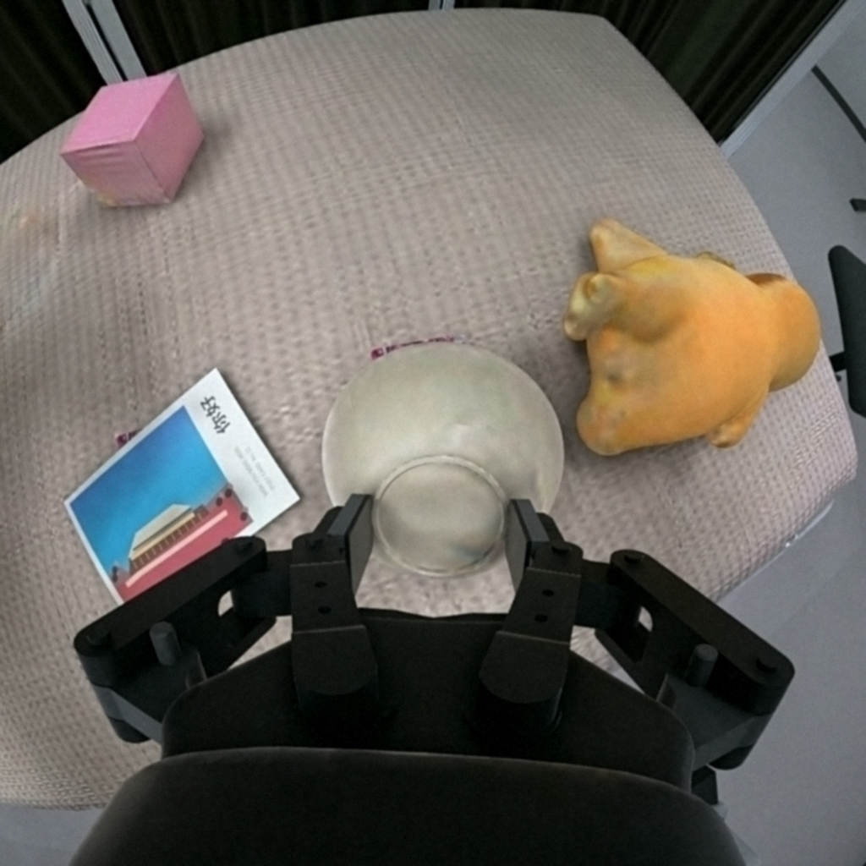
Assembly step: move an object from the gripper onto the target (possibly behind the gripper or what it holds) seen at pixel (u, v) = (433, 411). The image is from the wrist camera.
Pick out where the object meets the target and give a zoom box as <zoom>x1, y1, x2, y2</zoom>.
<zoom>280, 260, 690, 670</zoom>
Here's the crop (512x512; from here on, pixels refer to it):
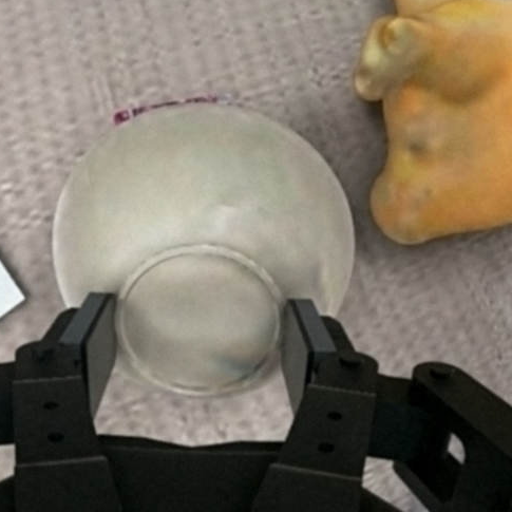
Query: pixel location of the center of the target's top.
(191, 189)
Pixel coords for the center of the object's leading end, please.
(203, 253)
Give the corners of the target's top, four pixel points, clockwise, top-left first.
(111, 111), (231, 91), (273, 268), (148, 295)
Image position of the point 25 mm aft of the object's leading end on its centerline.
(201, 278)
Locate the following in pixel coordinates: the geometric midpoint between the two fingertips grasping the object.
(199, 334)
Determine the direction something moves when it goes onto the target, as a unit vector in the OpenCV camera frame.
[-0.12, 0.14, 0.98]
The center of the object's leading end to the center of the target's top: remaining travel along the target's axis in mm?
Hard to tell from nearly end-on: roughly 36 to 63 mm. A look from the side would settle it.
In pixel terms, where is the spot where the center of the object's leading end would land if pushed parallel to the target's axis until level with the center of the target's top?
(190, 260)
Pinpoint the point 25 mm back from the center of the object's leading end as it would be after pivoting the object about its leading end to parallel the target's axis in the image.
(213, 247)
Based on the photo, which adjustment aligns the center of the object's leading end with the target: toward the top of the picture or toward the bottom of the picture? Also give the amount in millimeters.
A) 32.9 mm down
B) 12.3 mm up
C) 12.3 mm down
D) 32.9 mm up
D
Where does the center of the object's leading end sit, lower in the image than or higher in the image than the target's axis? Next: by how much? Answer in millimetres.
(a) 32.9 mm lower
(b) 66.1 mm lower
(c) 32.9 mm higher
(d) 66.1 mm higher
a
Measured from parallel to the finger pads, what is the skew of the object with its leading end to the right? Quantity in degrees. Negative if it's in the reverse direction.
0
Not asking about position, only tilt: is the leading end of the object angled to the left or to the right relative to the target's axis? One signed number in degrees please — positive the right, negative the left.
+8
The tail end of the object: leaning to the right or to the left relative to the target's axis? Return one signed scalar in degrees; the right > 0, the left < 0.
-8
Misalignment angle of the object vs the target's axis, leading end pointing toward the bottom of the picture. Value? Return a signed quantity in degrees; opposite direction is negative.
-25
